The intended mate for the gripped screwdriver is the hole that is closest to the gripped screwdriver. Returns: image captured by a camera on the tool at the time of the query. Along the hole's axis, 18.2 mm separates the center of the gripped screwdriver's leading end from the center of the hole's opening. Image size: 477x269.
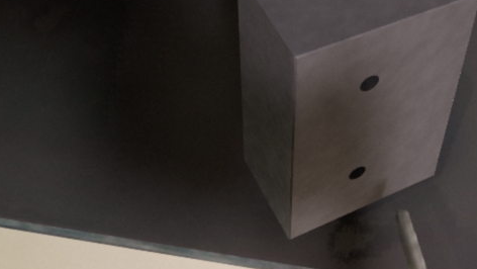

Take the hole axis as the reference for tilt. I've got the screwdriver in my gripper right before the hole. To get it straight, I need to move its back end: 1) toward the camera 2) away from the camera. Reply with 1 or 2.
2
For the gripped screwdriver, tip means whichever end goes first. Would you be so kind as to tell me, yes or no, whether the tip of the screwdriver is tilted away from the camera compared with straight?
Yes
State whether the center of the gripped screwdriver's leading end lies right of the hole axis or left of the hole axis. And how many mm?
4.1 mm right
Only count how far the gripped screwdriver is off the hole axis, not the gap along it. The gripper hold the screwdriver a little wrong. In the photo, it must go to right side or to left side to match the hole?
Left side
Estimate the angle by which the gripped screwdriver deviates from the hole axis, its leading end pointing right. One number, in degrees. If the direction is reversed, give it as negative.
+12
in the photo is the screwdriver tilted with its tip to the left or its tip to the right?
right
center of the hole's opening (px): (357, 173)
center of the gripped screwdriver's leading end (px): (400, 213)
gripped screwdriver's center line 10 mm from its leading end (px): (408, 237)
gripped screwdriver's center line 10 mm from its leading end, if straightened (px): (419, 240)
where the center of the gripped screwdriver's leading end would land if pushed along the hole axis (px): (369, 166)
